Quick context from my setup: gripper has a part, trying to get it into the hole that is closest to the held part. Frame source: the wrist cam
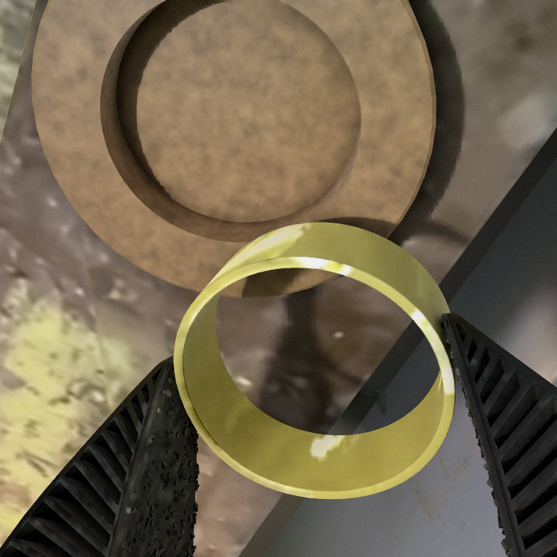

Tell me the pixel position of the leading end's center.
(325, 338)
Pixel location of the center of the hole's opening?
(228, 127)
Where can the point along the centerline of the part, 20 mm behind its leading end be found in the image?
(307, 387)
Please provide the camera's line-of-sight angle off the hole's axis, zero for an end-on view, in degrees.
21°
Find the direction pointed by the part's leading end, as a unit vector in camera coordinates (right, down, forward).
[0.23, -0.37, 0.90]
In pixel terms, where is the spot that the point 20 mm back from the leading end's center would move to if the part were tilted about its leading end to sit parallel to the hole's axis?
(320, 402)
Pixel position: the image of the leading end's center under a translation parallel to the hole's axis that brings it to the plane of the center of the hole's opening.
(328, 299)
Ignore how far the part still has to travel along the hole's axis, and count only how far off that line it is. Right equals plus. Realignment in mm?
-29.6 mm
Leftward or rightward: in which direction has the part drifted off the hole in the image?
Rightward
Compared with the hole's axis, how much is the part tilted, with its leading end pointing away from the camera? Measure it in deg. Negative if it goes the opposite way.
6
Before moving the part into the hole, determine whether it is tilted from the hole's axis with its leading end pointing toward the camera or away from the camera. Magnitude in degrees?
Away, 6°
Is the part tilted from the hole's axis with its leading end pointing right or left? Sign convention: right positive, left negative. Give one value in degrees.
9
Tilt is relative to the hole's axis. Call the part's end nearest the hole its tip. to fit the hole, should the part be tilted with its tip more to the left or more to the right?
left
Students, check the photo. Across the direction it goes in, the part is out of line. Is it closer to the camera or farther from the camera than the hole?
Farther
